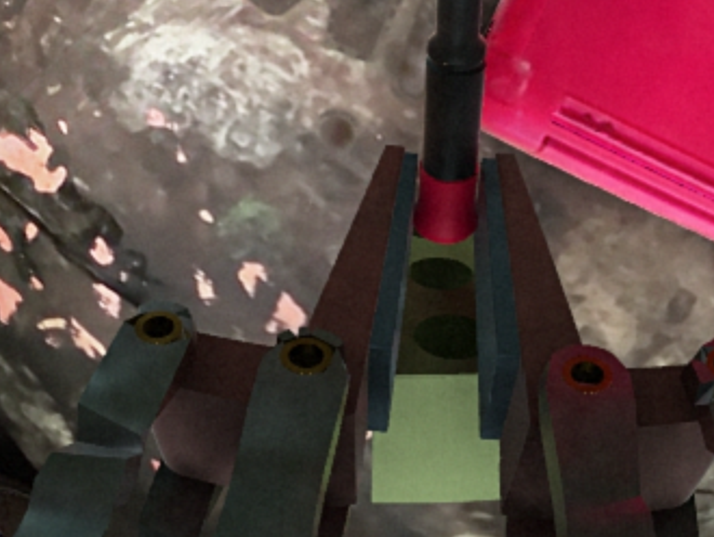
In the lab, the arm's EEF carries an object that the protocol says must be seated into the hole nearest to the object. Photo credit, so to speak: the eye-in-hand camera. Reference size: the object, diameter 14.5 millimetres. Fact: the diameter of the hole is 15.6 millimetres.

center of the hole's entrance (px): (440, 272)
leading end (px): (445, 222)
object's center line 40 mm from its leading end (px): (456, 56)
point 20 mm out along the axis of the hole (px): (446, 196)
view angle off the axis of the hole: 60°
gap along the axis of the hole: 17 mm
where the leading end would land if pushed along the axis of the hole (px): (439, 289)
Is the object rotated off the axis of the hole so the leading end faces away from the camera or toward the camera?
away
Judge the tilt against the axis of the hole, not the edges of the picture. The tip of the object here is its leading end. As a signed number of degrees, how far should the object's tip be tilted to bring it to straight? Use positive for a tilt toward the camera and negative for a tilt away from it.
+18°
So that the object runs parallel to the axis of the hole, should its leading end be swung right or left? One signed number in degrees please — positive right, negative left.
0
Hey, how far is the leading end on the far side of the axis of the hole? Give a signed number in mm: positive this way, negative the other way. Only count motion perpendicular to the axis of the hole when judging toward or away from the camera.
-8
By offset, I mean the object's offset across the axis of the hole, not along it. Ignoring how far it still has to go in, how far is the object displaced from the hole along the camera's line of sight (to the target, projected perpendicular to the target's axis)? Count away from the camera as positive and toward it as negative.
-8 mm
